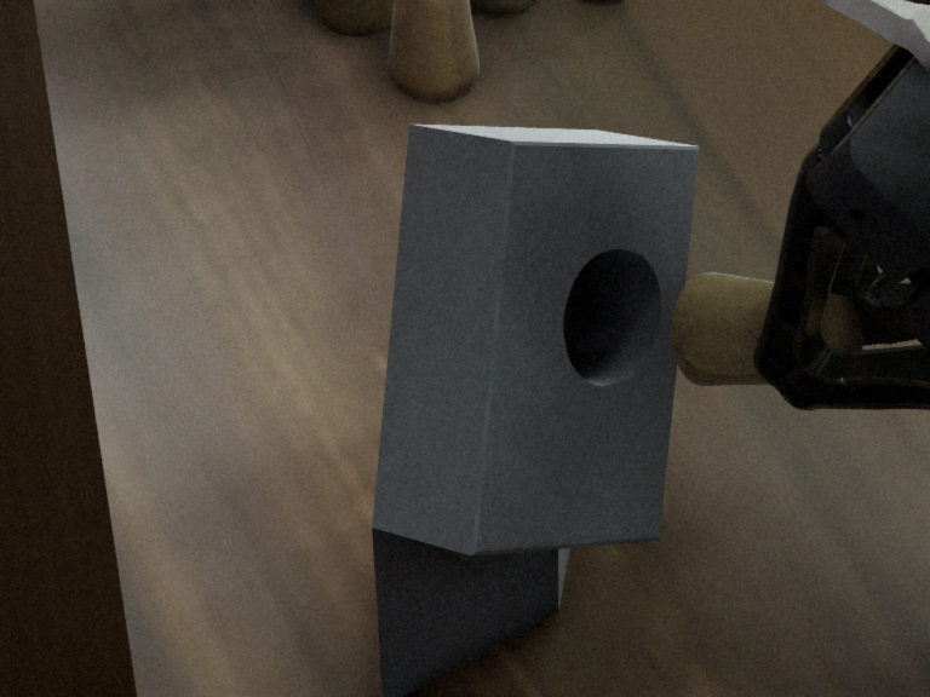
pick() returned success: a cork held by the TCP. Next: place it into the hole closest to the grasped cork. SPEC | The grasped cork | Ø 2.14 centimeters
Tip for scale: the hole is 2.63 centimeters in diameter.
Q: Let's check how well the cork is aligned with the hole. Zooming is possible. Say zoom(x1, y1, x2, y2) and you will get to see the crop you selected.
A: zoom(520, 10, 930, 420)
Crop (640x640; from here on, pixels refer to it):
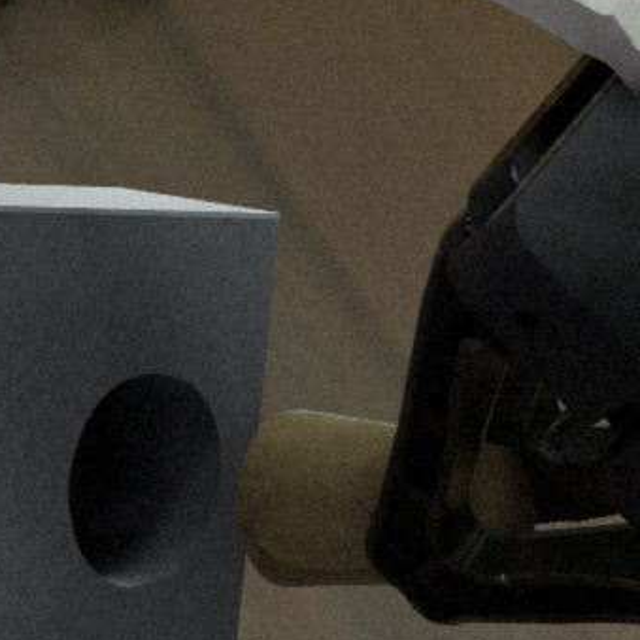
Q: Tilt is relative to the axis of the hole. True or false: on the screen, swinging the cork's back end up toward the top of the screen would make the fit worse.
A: True
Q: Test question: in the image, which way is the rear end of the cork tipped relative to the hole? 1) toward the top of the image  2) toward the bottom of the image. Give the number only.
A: 1
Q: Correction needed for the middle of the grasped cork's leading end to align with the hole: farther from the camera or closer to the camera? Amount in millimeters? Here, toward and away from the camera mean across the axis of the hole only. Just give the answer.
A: 5 mm closer
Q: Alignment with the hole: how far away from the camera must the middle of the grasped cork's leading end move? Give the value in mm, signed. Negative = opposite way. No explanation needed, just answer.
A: -5
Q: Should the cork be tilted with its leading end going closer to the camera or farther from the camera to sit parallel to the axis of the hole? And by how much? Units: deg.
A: 4° farther
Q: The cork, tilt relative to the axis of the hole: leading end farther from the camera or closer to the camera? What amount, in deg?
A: 4° closer
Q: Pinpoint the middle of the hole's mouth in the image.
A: (145, 479)
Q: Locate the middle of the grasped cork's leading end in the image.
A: (291, 497)
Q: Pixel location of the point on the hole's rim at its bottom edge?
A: (123, 586)
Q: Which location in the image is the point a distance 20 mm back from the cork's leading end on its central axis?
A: (425, 507)
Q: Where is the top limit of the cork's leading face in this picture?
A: (302, 407)
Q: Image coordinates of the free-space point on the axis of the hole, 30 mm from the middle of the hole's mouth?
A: (327, 517)
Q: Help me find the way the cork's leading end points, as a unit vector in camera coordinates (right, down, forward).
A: [-0.74, -0.06, 0.67]
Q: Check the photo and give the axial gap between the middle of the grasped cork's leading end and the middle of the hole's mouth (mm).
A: 19
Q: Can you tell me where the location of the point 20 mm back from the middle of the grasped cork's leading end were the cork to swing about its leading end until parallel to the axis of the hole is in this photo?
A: (416, 523)
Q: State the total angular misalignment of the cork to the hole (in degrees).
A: 7
